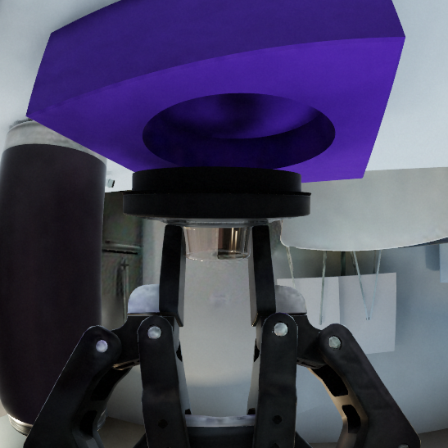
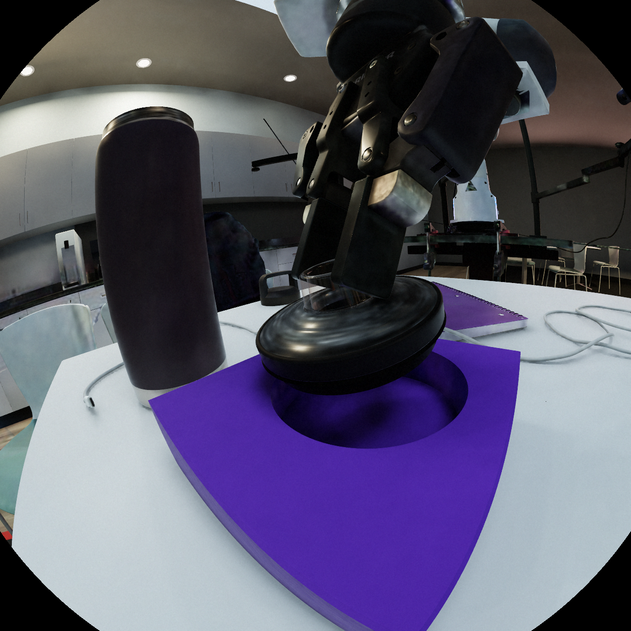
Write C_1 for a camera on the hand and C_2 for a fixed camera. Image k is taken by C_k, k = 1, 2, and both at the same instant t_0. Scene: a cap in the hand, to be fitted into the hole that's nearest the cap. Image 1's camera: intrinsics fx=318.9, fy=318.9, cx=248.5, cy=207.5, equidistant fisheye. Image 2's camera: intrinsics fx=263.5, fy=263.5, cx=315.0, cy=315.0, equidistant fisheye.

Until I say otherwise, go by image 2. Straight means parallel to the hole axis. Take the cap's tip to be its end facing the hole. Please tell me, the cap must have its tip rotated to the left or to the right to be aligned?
To the left.

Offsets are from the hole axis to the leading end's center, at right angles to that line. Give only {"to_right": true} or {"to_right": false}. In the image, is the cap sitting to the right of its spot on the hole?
{"to_right": false}

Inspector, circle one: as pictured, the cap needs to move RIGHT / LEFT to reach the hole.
Right

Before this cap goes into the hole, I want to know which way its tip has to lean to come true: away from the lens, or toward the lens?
Toward the lens

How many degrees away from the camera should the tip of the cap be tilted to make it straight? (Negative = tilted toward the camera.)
-7°

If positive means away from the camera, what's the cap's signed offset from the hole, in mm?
+8 mm

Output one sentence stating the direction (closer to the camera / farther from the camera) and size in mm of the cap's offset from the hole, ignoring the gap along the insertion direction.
The cap is 8 mm farther from the camera.
